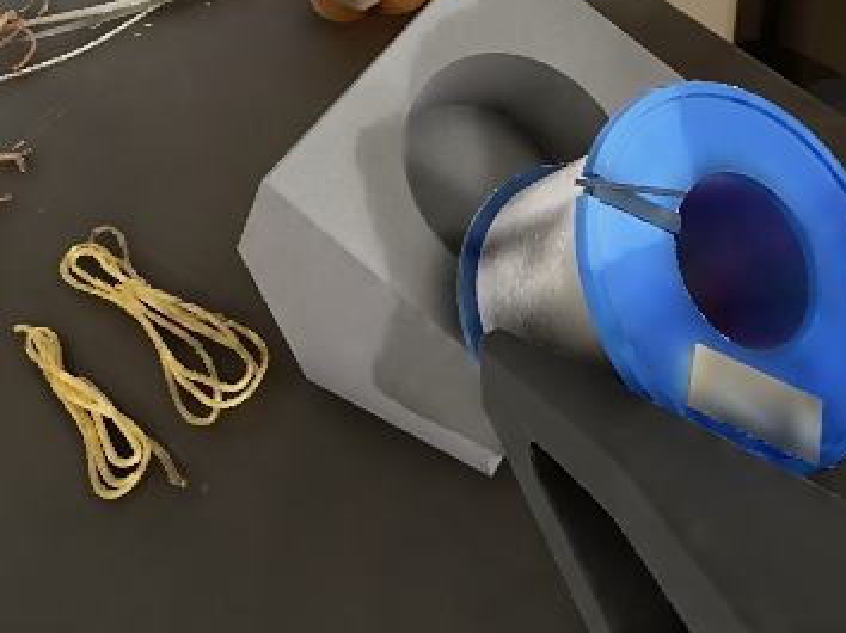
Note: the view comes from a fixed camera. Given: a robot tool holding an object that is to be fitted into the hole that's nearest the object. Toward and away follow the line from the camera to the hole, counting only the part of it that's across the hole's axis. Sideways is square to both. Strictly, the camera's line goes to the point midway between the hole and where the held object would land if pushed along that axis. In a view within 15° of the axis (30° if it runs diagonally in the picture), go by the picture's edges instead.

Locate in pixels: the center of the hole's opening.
[523, 161]
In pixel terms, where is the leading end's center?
[579, 296]
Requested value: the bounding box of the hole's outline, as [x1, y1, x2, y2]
[402, 52, 634, 289]
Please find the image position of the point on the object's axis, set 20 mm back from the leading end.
[648, 281]
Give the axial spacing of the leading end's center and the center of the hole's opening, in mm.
3
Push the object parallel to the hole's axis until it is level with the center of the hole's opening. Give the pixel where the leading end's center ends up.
[571, 300]
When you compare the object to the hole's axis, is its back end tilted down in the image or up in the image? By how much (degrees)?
6° down
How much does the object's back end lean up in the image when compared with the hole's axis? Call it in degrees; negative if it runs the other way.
-6
